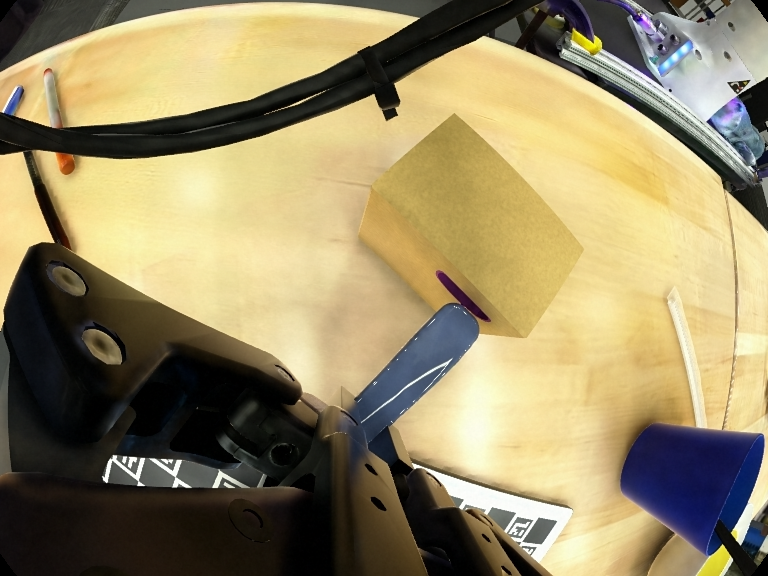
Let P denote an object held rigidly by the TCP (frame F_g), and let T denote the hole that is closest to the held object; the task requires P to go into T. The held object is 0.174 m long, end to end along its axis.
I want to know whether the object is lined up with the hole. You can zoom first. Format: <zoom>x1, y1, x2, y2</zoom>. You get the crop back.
<zoom>320, 200, 570, 450</zoom>
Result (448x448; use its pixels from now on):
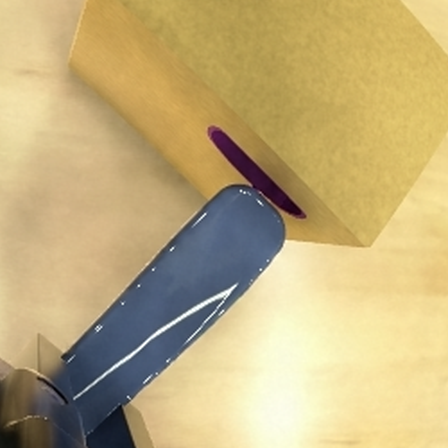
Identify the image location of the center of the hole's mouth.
(253, 174)
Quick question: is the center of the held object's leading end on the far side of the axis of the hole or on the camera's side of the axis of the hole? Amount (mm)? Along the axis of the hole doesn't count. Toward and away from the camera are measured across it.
Camera's side, 0.2 mm
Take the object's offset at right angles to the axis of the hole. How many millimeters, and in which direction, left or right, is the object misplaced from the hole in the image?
5.5 mm, right
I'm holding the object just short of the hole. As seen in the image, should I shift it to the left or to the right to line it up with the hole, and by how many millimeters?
To the left, 5.5 mm
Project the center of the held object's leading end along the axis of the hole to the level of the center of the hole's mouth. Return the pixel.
(274, 191)
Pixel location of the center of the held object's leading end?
(267, 200)
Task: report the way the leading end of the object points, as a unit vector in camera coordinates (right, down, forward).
[0.68, -0.73, -0.02]
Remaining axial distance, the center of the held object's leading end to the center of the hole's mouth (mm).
2.3 mm
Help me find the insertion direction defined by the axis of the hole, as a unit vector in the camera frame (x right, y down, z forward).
[0.67, -0.72, 0.17]
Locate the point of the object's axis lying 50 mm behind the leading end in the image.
(93, 379)
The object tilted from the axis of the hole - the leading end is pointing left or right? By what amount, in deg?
Right, 3 deg
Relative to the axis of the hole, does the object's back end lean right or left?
Left
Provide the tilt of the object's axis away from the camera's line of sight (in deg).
84 deg
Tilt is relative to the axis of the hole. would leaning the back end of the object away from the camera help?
no
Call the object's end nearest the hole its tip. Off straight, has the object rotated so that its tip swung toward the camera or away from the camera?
Toward the camera
